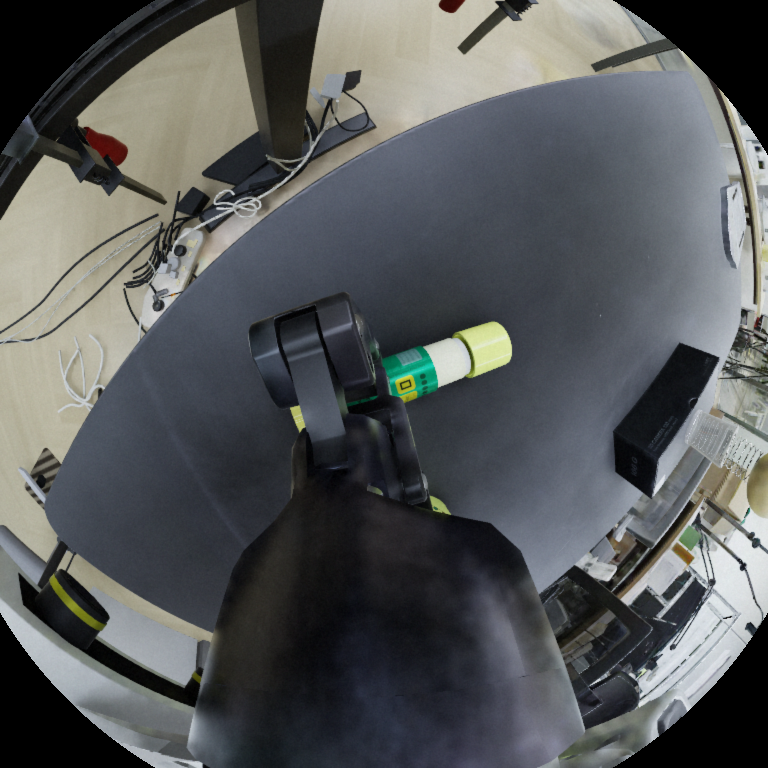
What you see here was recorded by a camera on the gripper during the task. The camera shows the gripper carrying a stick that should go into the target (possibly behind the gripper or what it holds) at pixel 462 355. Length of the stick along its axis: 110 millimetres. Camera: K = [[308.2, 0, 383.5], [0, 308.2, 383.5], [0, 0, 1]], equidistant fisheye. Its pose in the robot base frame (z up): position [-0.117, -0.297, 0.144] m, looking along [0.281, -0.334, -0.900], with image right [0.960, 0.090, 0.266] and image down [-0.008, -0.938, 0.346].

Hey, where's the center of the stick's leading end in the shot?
(461, 355)

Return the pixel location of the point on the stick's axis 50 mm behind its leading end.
(389, 382)

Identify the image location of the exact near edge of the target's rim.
(471, 352)

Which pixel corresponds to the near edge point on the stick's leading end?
(469, 353)

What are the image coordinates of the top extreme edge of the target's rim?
(455, 335)

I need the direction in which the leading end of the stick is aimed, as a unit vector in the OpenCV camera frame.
[0.93, -0.34, 0.16]

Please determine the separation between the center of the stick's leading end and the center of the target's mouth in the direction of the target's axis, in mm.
0 mm

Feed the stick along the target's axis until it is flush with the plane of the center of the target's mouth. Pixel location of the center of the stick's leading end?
(461, 355)

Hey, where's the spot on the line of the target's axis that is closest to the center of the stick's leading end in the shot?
(462, 355)

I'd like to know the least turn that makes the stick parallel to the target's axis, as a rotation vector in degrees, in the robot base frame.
[0, -1, 0]

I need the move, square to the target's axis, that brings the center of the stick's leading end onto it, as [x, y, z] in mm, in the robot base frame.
[-0.2, 0.5, 1.5]

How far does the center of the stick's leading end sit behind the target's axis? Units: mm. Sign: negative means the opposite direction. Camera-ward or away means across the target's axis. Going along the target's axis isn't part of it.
2

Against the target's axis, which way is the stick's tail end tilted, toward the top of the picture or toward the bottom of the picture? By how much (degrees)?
Down, 0.8°

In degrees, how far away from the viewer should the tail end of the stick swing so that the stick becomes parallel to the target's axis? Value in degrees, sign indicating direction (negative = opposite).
0.8

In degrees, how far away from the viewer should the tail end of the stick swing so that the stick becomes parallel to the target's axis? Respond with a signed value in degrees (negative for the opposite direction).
0.8
